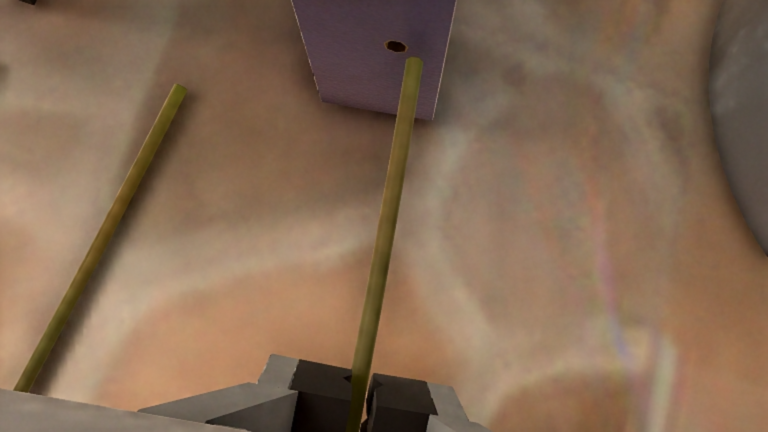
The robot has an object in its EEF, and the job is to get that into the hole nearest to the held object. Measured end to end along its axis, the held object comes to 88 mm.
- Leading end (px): (414, 61)
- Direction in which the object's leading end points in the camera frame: [0.17, -0.94, 0.29]
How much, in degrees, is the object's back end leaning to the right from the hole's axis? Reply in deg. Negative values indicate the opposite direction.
0.3
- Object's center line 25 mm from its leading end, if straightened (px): (394, 168)
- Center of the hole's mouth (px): (395, 46)
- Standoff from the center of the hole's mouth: 3 mm
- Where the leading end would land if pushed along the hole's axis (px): (417, 49)
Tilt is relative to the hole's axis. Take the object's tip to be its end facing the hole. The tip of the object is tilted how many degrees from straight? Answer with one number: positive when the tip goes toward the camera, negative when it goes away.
-5.2°
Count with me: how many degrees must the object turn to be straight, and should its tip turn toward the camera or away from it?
5.2 degrees, toward the camera.
